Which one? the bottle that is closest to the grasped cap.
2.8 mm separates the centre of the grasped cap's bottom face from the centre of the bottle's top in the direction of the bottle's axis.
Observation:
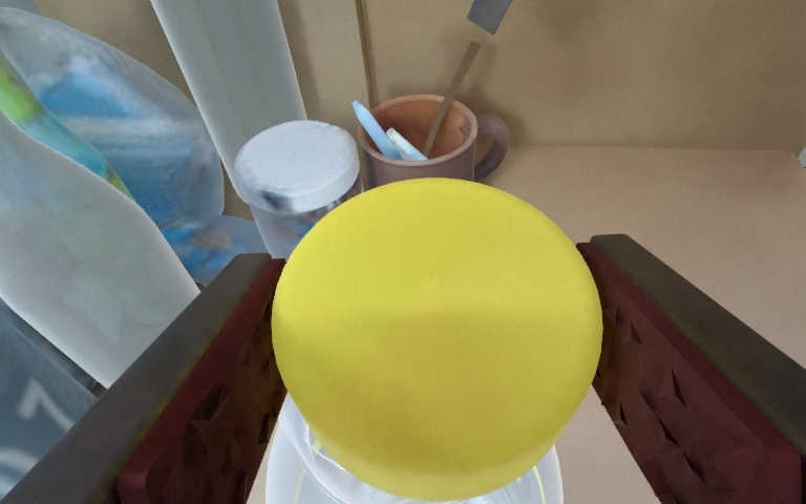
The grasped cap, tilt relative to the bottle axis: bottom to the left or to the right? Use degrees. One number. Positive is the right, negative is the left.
-0.7
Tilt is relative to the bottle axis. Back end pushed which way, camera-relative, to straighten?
Away from the camera.
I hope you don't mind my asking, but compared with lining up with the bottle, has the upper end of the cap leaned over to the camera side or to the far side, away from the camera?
Camera side
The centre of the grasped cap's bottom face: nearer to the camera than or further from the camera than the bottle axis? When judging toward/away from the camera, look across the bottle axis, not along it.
Nearer
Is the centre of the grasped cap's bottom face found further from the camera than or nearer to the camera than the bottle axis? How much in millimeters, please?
Nearer, 0.9 mm
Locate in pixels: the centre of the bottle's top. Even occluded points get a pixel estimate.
(392, 358)
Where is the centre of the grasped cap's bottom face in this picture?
(433, 349)
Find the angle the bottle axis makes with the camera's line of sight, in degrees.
29.0°
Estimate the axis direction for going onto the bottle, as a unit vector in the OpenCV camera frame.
[0.07, 0.66, 0.75]
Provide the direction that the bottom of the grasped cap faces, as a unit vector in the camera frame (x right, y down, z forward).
[0.05, 0.59, 0.81]
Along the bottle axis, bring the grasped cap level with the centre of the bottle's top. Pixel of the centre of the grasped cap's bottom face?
(433, 359)
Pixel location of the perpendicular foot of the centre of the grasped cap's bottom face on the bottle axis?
(390, 349)
